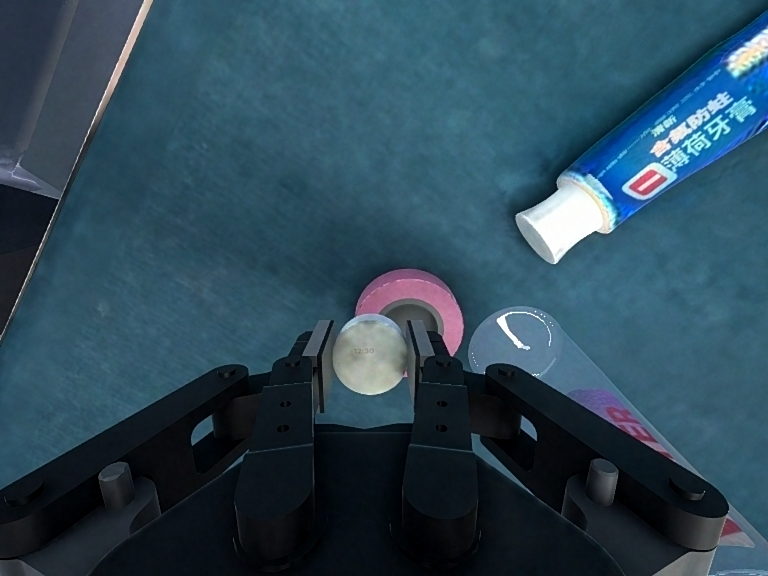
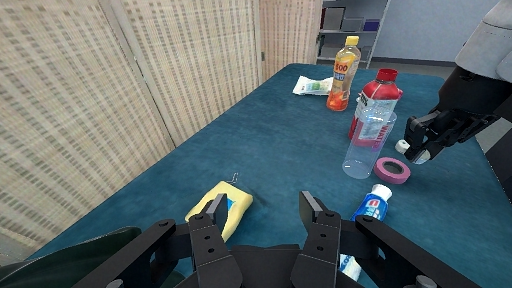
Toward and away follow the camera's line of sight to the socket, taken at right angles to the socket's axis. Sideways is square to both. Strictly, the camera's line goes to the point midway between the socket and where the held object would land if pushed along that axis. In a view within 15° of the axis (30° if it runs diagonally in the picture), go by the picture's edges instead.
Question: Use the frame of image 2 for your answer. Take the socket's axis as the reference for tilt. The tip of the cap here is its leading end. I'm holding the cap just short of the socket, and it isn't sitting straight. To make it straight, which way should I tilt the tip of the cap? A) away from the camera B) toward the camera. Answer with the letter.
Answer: B
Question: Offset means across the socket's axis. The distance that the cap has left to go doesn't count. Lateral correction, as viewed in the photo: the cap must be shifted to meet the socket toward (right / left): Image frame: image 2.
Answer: Left
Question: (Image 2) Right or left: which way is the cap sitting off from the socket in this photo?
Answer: right
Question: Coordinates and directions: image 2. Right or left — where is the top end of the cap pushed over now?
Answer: It is pushed over to the right.
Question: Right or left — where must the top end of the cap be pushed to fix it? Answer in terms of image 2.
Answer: It must be pushed to the left.
